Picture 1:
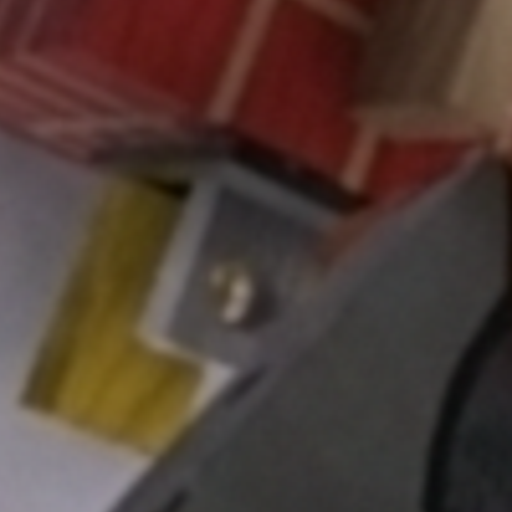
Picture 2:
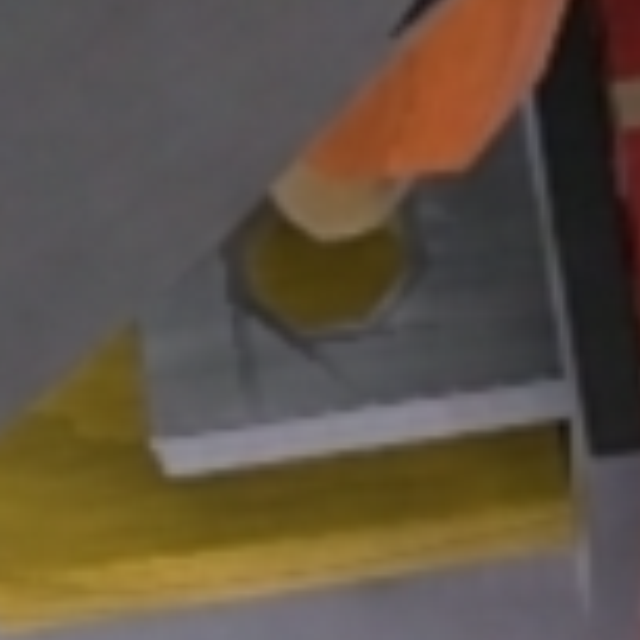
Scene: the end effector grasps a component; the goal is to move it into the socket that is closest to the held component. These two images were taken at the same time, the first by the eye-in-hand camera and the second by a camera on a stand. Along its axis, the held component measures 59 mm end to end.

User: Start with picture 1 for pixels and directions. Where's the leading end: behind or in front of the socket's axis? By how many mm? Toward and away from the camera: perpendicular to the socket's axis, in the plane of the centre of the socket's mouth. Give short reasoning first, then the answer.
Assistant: Picture 1: leading end at (308, 298), socket at (246, 293)
Picture 2: leading end at (327, 205), socket at (321, 245)
Let g be the gap along the axis, d the offset away from picture 1's camera, and s the offset downward in picture 1
s ≈ -0.3 mm
In picture 1 it looks 6.9 mm out along the axis: 0.49 g + 0.87 d = 6.9
In picture 2 it looks 1.6 mm out along the axis: 0.28 g - 0.94 d - 0.18 s = 1.6
Solving: g = 11.1 mm, d = 1.7 mm
So: 1.7 mm behind
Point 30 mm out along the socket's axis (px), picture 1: (389, 310)
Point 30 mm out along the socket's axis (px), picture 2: (273, 28)
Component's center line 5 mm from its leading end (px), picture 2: (340, 153)
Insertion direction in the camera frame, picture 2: [0.01, 0.22, 0.98]
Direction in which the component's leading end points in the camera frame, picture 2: [-0.16, 0.37, 0.91]
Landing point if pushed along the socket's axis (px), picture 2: (342, 276)
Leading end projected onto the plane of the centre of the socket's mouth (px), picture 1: (259, 292)
